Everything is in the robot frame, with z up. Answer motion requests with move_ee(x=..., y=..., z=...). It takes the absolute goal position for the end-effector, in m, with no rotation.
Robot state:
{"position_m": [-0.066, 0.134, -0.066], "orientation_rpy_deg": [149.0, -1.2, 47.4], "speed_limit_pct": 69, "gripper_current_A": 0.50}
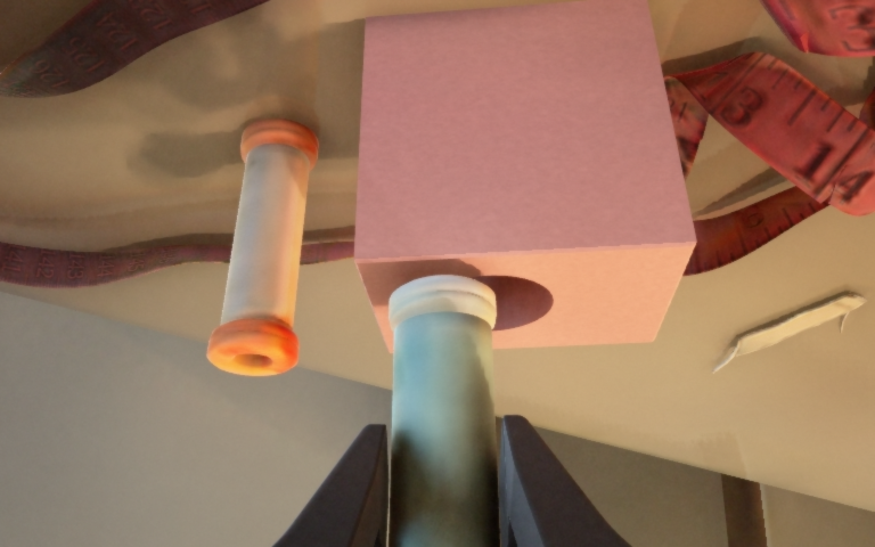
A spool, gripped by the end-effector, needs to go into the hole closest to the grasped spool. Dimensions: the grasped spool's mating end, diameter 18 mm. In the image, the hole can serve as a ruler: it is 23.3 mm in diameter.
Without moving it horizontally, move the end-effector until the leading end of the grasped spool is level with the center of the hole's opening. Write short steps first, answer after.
Now at [-0.066, 0.134, -0.066]
Move by [0.000, 0.000, -0.003]
x: -0.066 + 0.000 = -0.066
y: 0.134 + 0.000 = 0.134
z: -0.066 - 0.003 = -0.069
Final answer: move_ee(x=-0.066, y=0.134, z=-0.069)

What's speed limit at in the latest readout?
69%
